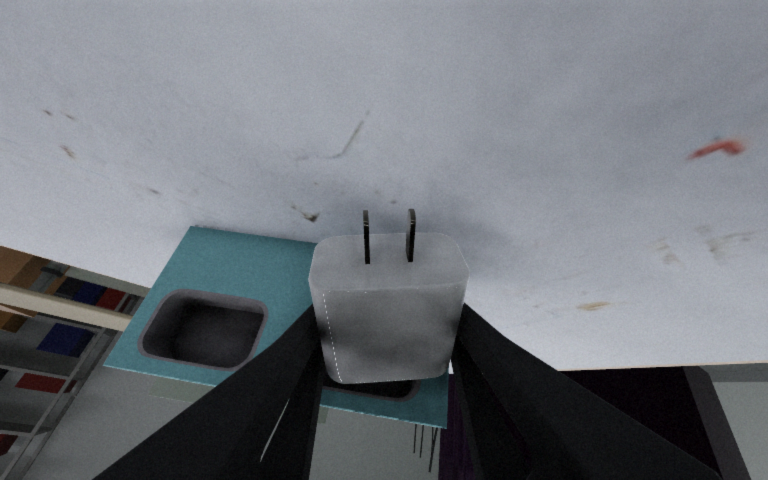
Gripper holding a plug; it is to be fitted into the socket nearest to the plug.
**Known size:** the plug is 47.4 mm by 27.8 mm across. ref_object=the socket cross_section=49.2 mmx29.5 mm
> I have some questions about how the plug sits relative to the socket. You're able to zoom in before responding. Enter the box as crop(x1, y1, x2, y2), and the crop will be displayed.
crop(210, 140, 550, 480)
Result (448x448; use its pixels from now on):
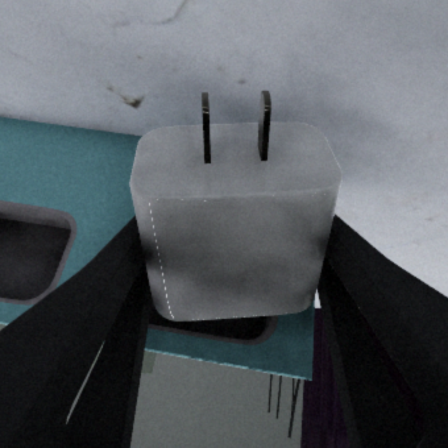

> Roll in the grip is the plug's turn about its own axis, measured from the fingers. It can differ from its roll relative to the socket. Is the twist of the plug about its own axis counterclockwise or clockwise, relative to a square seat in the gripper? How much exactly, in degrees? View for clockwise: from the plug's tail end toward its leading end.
Counterclockwise, 3°

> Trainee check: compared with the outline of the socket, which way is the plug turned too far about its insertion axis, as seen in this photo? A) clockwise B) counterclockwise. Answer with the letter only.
B

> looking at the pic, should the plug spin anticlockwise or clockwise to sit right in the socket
clockwise

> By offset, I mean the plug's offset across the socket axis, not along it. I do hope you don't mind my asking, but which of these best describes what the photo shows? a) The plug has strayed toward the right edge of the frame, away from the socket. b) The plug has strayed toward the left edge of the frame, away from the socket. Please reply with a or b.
a

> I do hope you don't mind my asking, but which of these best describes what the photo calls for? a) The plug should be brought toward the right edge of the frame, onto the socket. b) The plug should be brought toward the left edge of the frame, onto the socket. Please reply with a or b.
b

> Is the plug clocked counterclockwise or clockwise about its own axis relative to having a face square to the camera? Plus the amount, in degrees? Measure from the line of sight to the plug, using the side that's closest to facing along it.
Counterclockwise, 5°

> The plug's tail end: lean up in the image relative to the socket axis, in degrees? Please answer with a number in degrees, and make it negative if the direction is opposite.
23

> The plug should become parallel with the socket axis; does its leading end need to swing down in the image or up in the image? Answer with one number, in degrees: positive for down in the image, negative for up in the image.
-23

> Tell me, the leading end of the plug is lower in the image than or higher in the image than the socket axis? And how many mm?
Lower, 1 mm

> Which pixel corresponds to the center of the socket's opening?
(198, 280)

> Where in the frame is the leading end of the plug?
(233, 277)

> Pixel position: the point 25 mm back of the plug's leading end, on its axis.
(234, 222)

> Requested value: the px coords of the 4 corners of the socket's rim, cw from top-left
(138, 225), (277, 247), (269, 345), (111, 317)

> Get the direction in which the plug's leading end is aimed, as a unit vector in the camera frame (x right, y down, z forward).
[0.00, 0.82, 0.57]

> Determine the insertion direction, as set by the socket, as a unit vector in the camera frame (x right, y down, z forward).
[0.00, 0.53, 0.85]

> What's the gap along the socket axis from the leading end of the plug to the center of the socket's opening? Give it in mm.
Can't tell exactly when looking along the axis: probably 0 to 11 mm. A look from the side would settle it.

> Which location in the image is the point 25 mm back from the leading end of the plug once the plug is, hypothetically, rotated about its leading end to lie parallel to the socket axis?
(234, 257)

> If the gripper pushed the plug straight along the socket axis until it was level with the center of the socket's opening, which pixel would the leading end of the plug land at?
(233, 282)

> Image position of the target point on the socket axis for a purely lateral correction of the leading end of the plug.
(197, 275)
